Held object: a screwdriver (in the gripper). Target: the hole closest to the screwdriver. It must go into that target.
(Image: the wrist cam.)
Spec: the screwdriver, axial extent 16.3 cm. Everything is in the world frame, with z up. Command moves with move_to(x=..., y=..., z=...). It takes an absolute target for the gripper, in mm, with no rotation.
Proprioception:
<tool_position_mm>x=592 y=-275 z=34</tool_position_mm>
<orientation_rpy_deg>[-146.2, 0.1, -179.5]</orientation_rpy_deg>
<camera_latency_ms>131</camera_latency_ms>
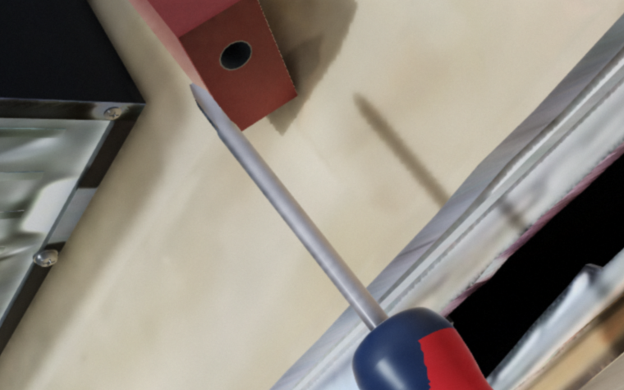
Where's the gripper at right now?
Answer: x=592 y=-275 z=34

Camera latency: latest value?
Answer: 131 ms
